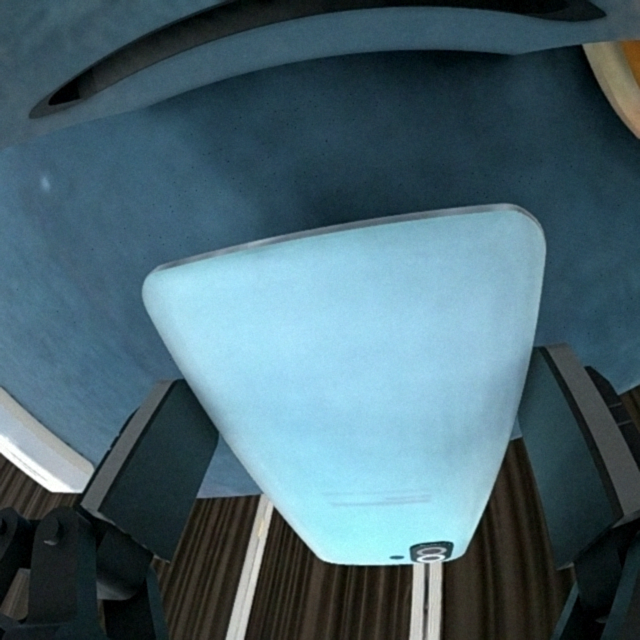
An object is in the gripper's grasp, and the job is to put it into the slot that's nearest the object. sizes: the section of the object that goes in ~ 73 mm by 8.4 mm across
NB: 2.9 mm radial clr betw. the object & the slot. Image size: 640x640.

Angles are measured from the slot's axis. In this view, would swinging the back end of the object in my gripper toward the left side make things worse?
No
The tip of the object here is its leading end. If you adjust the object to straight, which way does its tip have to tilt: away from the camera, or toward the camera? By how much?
Toward the camera, 5 degrees
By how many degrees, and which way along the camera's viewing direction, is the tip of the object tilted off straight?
5° away from the camera
